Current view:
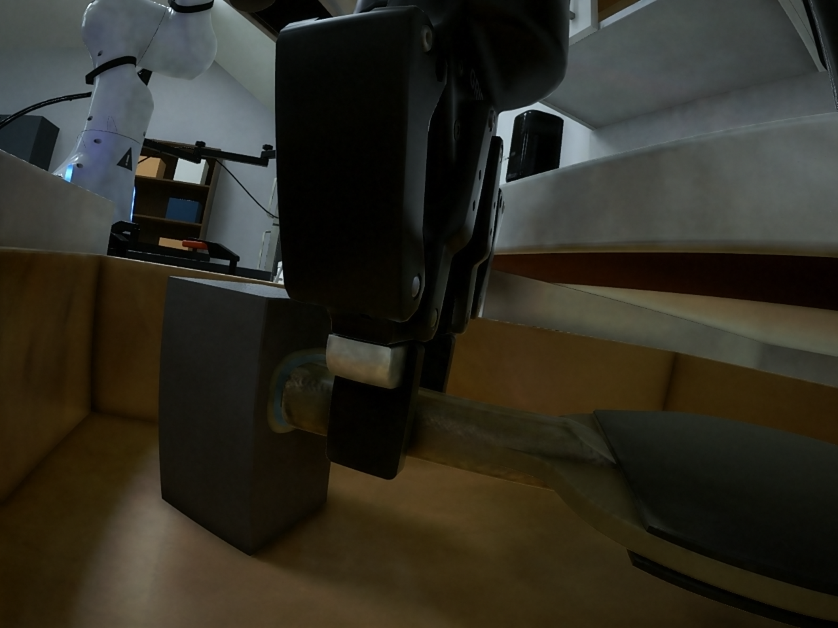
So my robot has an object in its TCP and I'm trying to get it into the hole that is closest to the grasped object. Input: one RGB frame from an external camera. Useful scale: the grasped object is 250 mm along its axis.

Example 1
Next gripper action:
It's lined up and straight, so slide it straight in.

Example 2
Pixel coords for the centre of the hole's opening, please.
(305, 388)

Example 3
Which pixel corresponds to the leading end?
(307, 390)

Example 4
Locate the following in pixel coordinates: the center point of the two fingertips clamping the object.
(386, 447)

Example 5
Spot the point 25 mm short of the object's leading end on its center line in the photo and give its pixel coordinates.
(371, 408)

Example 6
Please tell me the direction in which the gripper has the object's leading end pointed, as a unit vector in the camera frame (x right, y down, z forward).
[-0.94, -0.17, 0.30]

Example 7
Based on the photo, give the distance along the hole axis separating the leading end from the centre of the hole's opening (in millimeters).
0.9

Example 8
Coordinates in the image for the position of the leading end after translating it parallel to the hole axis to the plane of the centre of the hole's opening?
(305, 389)

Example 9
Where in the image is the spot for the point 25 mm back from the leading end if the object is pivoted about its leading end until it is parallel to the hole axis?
(371, 409)

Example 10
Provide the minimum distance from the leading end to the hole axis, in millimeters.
0.3
